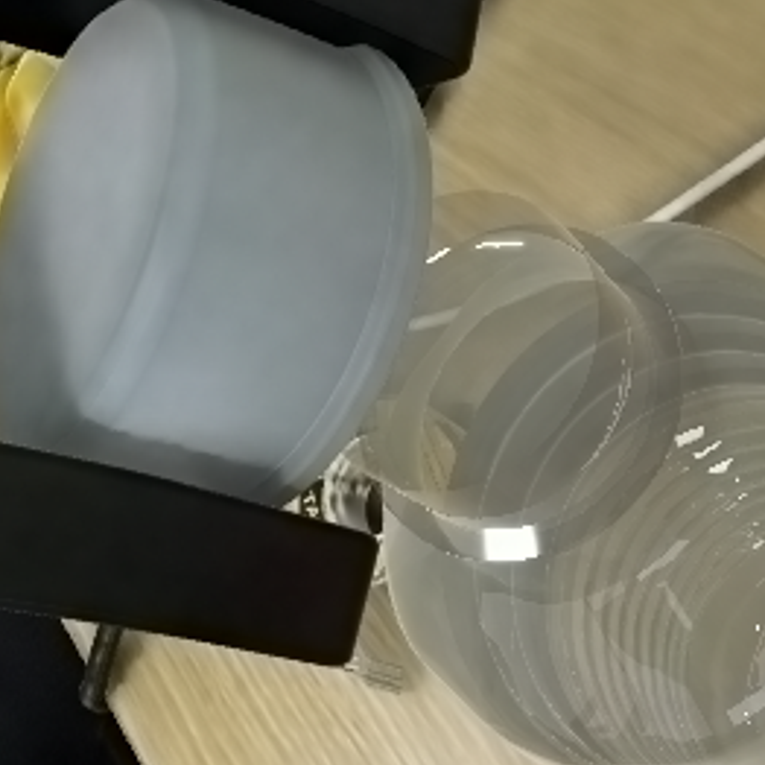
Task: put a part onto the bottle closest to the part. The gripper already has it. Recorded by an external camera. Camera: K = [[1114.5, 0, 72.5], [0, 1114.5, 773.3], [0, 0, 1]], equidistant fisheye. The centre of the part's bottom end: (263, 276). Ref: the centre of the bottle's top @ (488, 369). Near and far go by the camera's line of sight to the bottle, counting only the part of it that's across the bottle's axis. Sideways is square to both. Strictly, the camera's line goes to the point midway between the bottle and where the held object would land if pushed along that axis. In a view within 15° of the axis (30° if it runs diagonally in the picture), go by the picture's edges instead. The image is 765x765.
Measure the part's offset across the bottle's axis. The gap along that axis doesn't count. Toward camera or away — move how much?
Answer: 6 mm away from the camera.

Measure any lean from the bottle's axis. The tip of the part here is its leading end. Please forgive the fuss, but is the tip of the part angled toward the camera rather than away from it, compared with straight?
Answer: Yes

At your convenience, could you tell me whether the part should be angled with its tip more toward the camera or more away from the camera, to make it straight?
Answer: Away

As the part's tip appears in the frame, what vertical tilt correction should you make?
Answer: Tip tilted down

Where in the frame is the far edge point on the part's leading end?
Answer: (178, 203)

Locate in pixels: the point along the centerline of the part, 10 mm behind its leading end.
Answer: (102, 227)

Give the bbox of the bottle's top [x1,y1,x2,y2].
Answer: [359, 231, 634, 518]

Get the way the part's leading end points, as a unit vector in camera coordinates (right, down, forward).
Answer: [0.91, 0.07, 0.41]

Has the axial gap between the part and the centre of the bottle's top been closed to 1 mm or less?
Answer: no

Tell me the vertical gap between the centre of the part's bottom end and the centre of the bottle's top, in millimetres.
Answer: 32 mm

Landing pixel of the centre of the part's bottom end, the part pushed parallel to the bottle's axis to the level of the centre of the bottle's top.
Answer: (514, 446)

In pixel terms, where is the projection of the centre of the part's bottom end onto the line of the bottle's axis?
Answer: (236, 186)
